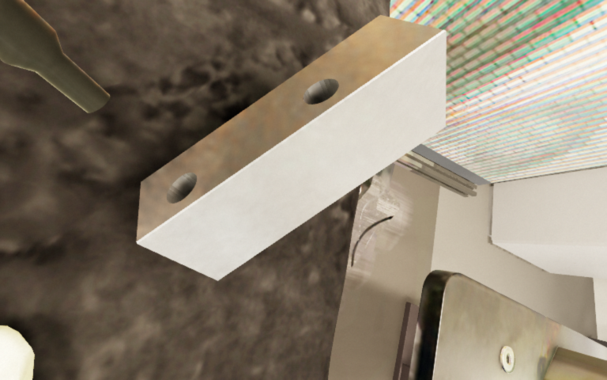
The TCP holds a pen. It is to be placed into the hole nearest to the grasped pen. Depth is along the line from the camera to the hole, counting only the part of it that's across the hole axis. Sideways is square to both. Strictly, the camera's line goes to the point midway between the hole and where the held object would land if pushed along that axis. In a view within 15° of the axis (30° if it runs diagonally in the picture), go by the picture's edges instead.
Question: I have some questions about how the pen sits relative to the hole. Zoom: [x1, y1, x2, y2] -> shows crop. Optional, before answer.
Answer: [10, 0, 270, 260]
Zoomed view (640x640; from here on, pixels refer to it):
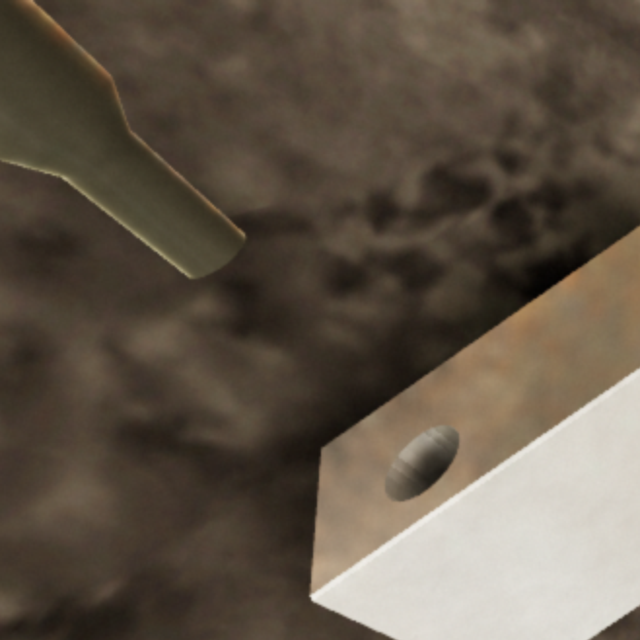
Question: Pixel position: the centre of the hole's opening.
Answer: [421, 462]
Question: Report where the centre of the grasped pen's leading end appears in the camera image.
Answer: [216, 254]
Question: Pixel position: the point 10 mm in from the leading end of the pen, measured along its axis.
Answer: [96, 152]
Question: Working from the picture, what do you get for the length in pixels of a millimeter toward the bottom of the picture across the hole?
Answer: 8.8
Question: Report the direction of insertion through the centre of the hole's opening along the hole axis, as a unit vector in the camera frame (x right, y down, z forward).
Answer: [0.40, 0.56, 0.73]
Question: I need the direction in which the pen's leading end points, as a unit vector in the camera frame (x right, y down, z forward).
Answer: [0.28, 0.51, 0.81]
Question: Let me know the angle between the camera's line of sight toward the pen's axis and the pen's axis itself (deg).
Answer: 72
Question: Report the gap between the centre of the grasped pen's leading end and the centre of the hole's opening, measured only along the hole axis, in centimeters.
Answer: 2.7
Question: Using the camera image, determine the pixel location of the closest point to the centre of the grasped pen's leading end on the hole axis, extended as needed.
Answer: [187, 286]
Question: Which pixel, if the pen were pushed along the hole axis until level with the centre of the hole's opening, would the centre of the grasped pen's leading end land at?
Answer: [436, 433]
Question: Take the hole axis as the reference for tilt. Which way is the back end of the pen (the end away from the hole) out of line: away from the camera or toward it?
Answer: Toward it
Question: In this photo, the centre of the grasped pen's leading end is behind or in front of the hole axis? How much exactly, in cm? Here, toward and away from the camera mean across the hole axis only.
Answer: 0.2 cm behind
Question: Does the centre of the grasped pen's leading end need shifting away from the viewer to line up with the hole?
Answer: no
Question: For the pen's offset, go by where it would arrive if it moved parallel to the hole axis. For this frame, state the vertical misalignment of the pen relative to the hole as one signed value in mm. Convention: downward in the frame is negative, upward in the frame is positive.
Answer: +4 mm
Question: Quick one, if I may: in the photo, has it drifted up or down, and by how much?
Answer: Up, 4 mm
